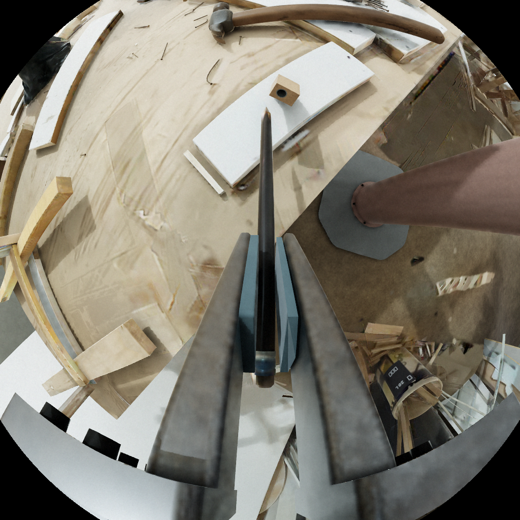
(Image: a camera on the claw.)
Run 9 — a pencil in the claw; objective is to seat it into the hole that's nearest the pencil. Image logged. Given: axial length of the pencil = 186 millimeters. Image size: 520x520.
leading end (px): [266, 107]
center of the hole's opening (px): [281, 93]
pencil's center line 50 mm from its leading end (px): [266, 138]
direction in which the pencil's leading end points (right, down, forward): [0.02, -0.92, 0.39]
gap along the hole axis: 1 mm
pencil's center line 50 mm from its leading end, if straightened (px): [258, 138]
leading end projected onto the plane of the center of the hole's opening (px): [266, 106]
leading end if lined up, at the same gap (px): [281, 93]
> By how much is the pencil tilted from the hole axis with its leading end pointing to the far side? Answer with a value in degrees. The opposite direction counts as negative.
1
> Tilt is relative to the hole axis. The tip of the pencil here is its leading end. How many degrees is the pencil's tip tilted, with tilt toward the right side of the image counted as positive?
-6°
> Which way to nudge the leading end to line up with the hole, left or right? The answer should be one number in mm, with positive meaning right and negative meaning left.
10
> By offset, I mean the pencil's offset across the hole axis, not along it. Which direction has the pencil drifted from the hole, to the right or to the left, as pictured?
It has drifted to the left.
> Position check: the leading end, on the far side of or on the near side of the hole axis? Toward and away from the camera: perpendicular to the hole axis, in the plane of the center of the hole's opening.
far side
